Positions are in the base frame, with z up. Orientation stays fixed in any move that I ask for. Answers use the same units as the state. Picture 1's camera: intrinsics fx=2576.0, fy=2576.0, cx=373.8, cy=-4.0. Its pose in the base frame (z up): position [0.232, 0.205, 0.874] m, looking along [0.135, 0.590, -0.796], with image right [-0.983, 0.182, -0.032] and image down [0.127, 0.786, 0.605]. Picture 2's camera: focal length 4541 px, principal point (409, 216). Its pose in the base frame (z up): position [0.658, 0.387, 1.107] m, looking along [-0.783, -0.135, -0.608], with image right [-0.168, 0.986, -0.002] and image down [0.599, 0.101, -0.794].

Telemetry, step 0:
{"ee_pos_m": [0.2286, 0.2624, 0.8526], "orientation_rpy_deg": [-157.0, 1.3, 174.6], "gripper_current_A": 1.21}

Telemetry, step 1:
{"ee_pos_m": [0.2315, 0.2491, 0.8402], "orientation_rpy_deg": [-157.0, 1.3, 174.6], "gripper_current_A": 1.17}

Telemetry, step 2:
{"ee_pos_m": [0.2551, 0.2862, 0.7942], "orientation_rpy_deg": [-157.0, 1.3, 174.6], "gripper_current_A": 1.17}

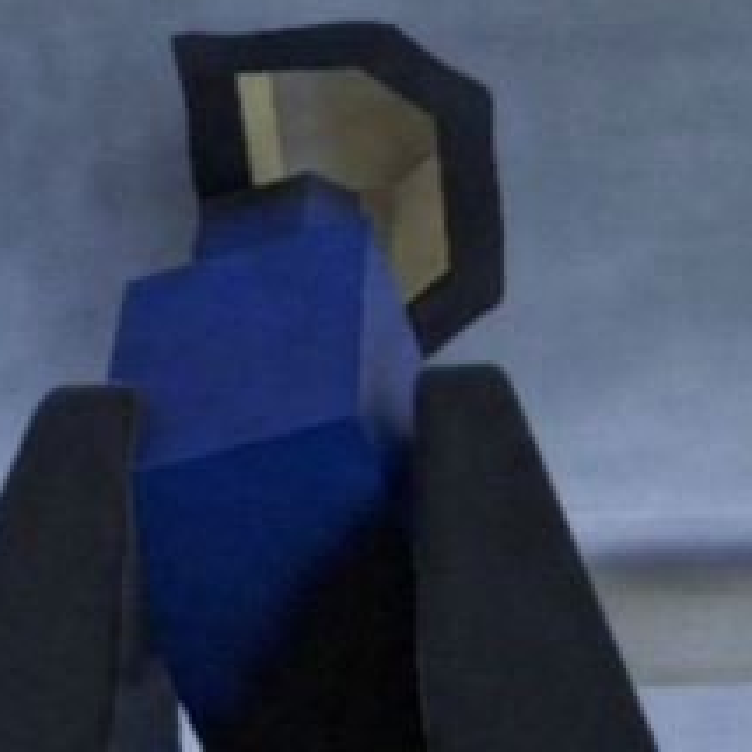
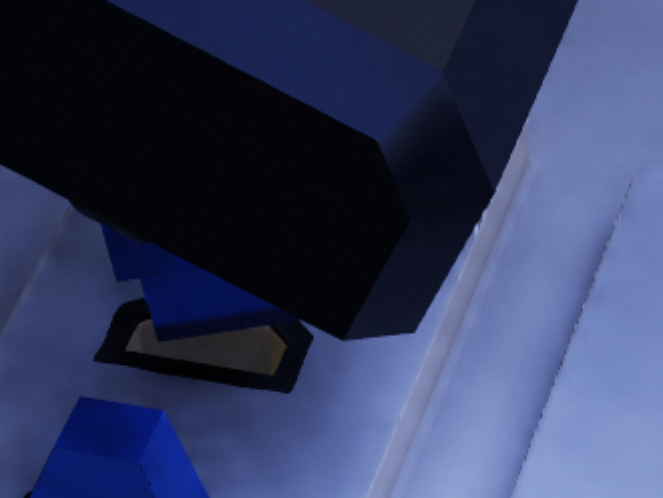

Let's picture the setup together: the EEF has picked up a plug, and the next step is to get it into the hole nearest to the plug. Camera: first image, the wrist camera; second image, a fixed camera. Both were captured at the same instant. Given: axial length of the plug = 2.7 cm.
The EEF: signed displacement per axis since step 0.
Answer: [0.0265, 0.0238, -0.0584]
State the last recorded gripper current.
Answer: 1.17 A
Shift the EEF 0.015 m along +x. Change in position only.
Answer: [0.0150, 0.0000, 0.0000]
